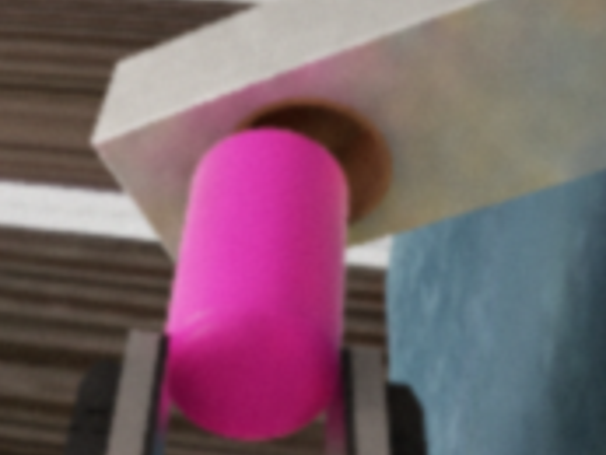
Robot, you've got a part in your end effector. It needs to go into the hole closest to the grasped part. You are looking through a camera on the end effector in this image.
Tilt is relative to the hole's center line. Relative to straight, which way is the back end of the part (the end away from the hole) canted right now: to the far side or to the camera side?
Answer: Camera side
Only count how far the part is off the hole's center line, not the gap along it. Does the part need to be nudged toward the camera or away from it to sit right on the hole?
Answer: Away from it
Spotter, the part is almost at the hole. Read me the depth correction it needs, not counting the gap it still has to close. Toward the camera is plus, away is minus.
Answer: -1.6 mm
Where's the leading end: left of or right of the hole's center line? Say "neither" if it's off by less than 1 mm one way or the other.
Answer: Left
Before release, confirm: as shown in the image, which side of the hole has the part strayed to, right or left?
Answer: Left
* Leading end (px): (269, 194)
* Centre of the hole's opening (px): (306, 169)
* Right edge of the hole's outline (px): (384, 175)
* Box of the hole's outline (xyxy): [230, 104, 384, 228]
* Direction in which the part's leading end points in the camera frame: [0.13, -0.61, 0.78]
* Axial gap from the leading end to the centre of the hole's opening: 11.5 mm
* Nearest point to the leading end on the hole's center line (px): (304, 203)
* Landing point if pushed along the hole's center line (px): (272, 161)
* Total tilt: 4°
